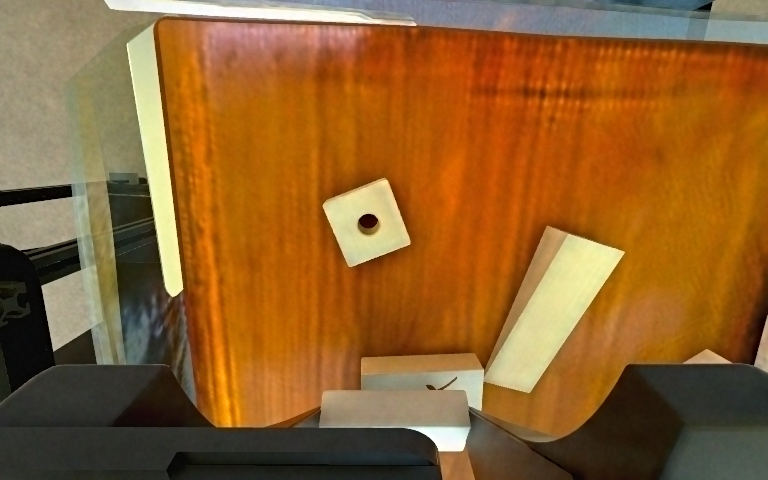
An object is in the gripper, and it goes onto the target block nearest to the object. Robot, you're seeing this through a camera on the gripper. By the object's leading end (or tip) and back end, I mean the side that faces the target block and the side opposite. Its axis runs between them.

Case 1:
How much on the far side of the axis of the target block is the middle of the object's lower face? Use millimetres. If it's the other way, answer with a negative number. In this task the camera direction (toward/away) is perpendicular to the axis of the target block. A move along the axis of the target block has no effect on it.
-9.6
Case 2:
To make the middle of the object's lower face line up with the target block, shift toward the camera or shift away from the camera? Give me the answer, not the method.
Away
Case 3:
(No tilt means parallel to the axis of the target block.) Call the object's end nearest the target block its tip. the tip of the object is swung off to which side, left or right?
right
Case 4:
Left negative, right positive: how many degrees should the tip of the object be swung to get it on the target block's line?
-7.4°
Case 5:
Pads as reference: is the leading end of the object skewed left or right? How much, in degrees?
Left, 0.1°
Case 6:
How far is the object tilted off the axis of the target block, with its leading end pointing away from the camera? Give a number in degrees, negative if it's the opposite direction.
-26.2
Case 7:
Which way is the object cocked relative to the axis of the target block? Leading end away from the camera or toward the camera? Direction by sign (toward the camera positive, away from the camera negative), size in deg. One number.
26.2
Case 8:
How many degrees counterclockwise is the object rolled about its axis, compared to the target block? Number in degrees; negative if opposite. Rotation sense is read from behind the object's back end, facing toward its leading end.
1.3
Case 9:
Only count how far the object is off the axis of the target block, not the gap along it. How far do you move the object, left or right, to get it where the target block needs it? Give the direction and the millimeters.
13.9 mm right
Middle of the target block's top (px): (422, 397)
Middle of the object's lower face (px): (394, 404)
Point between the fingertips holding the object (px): (391, 414)
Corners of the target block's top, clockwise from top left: (360, 374), (485, 368), (481, 420), (361, 426)
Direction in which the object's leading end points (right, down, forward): [0.01, -0.65, 0.76]
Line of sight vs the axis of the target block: 39.7°
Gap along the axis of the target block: 12.3 mm
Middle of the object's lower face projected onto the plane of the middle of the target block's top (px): (392, 386)
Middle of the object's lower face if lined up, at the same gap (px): (427, 416)
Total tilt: 27.2°
